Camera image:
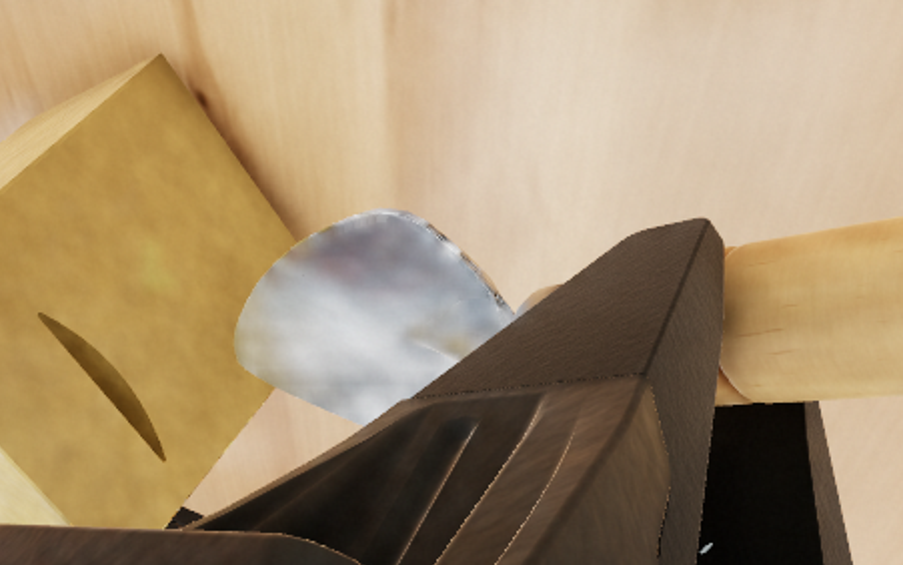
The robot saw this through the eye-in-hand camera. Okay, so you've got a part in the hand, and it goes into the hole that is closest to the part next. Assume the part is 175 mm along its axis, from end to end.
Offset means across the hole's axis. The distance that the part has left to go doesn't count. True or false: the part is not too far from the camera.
False
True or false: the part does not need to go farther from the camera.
True
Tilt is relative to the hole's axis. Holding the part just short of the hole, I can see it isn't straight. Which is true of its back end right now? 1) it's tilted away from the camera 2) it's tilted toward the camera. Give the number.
2
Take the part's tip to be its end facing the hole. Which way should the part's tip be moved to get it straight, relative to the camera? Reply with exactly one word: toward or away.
toward
